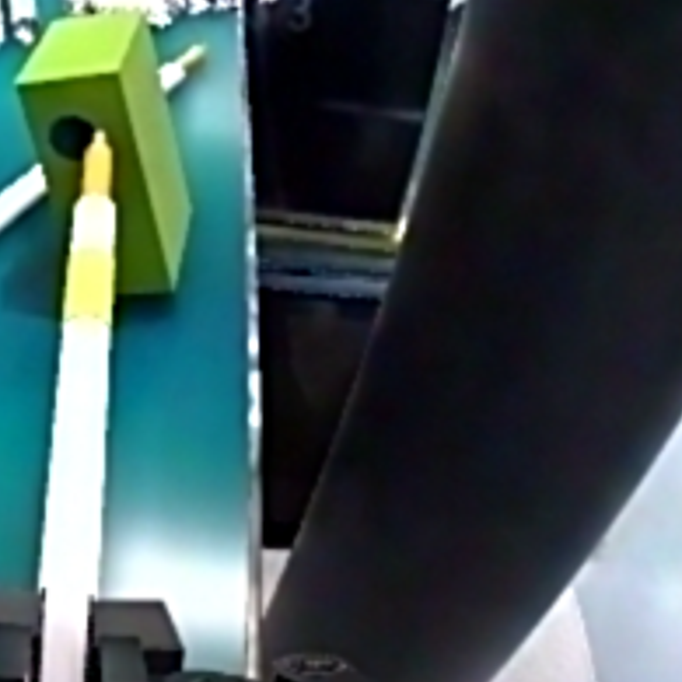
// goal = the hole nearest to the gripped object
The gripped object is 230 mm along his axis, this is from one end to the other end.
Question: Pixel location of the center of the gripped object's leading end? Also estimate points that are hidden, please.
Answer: (99, 135)
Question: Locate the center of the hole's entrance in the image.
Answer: (73, 138)
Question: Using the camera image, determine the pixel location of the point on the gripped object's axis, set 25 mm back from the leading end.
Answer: (94, 209)
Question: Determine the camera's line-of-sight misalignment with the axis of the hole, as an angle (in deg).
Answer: 33°
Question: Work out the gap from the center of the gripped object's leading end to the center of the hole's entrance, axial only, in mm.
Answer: 2.7 mm
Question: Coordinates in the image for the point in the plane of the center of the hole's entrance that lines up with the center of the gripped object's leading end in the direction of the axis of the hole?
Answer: (102, 129)
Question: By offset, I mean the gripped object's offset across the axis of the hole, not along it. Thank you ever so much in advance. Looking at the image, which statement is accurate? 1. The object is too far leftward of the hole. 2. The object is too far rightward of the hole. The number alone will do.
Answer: 2
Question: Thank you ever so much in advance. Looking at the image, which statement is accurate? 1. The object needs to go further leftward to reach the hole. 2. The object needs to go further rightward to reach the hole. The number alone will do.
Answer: 1
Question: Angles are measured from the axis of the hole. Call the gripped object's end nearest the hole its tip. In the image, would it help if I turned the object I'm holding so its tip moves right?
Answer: Yes
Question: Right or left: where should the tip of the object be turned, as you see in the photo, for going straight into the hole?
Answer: right
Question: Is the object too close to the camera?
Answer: Yes.
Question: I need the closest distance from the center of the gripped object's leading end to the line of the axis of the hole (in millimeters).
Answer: 6.9 mm
